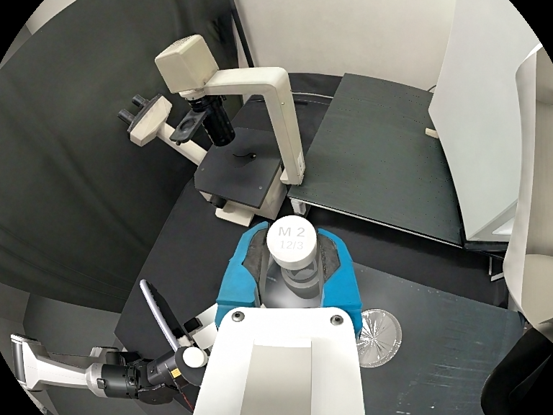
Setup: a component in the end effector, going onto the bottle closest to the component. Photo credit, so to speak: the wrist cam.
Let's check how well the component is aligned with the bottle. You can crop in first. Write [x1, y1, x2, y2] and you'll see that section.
[230, 190, 340, 300]
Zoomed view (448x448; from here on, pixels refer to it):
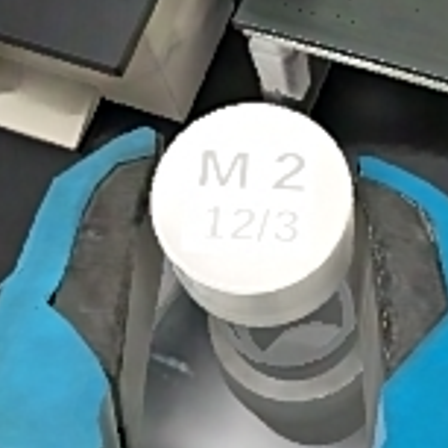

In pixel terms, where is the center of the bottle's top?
[286, 291]

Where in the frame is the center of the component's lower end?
[262, 235]

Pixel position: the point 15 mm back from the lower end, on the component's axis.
[255, 213]

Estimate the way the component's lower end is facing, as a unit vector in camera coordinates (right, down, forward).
[0.17, 0.46, 0.87]

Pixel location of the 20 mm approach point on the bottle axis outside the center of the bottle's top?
[279, 268]

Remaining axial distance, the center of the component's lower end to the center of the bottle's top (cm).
Can't tell exactly from nearly end-on: probably 0.00 to 1.60 cm. A side view would help.

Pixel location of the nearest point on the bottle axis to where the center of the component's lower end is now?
[283, 280]

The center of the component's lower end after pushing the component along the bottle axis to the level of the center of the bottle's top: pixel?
[266, 247]

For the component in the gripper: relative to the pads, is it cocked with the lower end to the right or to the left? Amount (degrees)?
2.2° right

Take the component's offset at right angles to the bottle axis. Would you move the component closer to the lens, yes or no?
Yes

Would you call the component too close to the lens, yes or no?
No

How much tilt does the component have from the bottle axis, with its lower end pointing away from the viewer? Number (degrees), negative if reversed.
0.3

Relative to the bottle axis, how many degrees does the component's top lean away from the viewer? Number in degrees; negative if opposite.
-0.3

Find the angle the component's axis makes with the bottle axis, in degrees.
0.8
